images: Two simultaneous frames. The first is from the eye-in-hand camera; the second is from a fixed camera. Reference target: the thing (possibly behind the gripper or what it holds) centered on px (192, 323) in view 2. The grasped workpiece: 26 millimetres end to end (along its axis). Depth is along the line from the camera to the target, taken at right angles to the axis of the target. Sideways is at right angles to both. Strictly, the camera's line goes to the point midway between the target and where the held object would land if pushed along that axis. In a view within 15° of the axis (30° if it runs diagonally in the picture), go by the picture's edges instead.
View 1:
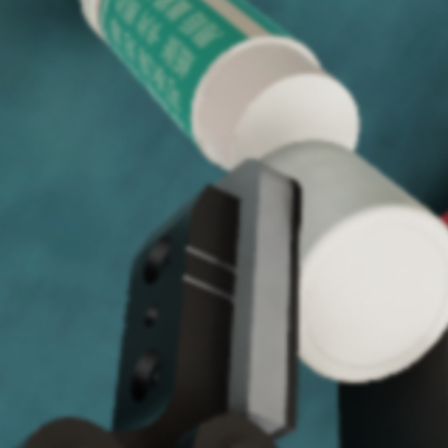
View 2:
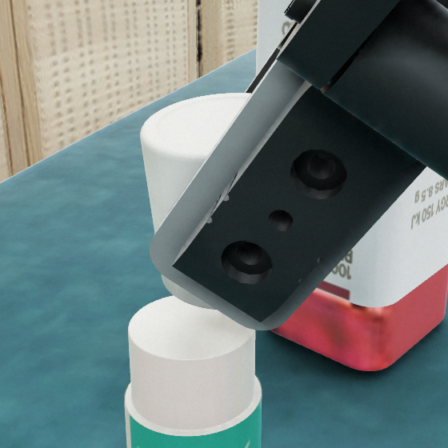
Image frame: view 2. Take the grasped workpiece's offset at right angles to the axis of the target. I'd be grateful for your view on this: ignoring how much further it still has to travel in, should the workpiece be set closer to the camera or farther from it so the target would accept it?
farther
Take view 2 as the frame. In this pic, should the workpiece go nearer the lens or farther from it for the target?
Farther
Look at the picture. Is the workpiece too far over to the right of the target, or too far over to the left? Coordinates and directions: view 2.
right
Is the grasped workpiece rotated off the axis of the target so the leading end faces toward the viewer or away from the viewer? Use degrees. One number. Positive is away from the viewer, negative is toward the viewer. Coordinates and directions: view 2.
6
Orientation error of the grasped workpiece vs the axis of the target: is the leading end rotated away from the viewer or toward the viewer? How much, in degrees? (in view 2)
Away, 6°
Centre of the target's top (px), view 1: x=297, y=140
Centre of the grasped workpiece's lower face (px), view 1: x=302, y=220
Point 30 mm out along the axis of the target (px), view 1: x=395, y=231
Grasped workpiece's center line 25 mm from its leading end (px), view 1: x=376, y=294
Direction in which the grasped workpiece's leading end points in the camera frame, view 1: [-0.42, -0.42, 0.81]
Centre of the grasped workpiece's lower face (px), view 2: x=237, y=265
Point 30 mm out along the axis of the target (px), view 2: x=187, y=160
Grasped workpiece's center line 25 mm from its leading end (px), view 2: x=224, y=126
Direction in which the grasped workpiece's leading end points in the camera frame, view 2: [0.05, 0.89, 0.45]
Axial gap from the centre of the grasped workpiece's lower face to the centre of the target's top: 12.4 mm
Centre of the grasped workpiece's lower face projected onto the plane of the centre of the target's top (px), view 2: x=237, y=329
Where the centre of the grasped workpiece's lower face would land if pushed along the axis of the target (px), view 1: x=267, y=184
